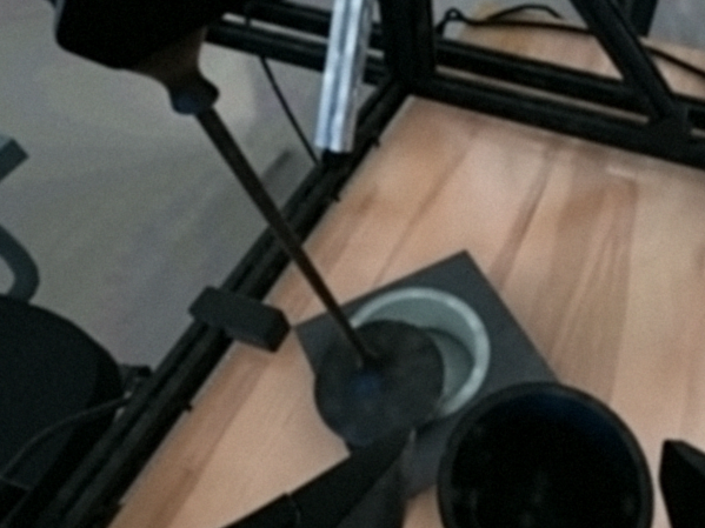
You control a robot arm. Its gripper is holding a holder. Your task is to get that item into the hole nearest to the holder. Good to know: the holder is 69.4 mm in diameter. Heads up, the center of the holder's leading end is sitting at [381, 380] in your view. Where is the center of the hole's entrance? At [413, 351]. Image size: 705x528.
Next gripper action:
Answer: Tilt the holder's rear end 5.9 degrees right, pivoting on its leading end. Move the holder 20.4 mm right and 13.9 mm away from the camera. Then slide it straight in.
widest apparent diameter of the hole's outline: 131 px
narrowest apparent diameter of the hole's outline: 114 px
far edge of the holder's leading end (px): [367, 325]
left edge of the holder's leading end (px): [316, 402]
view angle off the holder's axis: 25.5 degrees
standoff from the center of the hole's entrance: 4.5 mm
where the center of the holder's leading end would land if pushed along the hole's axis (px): [382, 383]
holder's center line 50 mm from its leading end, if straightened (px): [365, 334]
